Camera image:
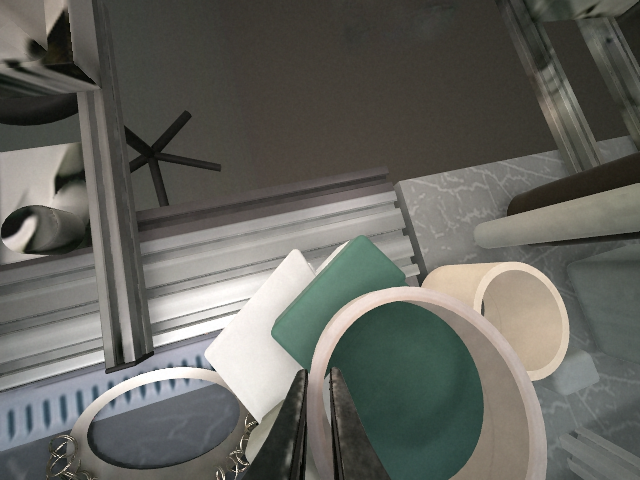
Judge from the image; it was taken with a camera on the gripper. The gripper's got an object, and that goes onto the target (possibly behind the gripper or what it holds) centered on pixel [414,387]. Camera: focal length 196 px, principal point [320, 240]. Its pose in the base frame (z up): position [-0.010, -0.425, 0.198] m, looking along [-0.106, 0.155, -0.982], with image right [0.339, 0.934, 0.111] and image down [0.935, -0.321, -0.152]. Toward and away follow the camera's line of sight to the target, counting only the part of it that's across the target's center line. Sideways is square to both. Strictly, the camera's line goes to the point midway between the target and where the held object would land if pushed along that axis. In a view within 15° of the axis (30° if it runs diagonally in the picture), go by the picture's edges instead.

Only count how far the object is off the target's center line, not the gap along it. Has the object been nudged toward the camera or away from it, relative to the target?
Toward it

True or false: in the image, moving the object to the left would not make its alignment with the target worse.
False

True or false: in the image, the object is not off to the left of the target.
False

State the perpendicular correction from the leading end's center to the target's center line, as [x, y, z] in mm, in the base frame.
[13.6, 10.1, 0.0]

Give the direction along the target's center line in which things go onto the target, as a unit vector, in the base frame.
[0.00, 0.00, -1.00]

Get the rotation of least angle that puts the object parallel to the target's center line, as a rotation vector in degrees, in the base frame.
[-4, 11, 0]

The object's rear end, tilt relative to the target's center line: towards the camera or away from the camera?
Towards

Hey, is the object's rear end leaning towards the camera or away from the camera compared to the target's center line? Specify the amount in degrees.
11° towards

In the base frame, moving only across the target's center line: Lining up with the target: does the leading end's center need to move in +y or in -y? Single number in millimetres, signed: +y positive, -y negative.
10.1

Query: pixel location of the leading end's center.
[401, 383]

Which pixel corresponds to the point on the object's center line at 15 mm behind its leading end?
[414, 397]

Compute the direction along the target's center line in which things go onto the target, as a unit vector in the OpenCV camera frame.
[-0.11, 0.15, 0.98]

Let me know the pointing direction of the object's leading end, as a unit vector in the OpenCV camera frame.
[0.01, 0.30, 0.95]

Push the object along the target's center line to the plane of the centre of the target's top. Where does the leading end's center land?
[389, 370]

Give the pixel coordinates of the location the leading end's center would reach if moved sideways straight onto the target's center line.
[429, 402]
